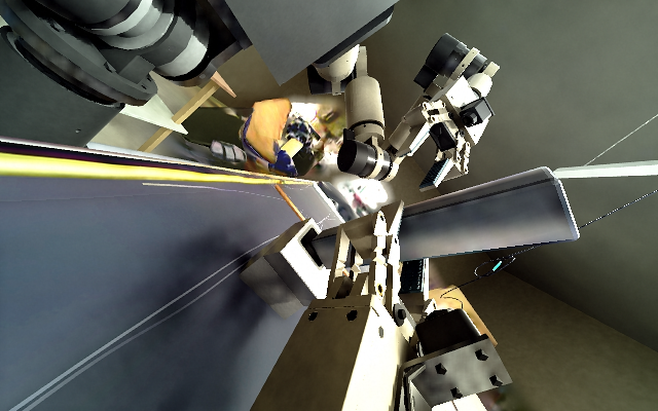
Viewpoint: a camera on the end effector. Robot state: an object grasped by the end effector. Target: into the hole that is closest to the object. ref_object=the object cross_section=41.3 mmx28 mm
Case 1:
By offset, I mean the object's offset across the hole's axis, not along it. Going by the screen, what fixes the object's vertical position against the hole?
Bring it higher
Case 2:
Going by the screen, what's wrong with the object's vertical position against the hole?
It's low
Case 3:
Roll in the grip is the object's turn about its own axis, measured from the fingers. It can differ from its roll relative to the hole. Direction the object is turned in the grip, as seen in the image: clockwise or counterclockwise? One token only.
clockwise
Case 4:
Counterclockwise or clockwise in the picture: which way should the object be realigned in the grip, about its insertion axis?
counterclockwise
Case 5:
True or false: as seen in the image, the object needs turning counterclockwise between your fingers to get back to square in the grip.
True
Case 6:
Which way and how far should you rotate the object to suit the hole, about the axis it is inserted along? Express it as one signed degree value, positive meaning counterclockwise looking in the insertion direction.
+7°
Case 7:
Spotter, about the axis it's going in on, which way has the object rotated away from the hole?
Clockwise
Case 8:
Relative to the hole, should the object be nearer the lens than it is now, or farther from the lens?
Nearer
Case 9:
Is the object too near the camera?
No
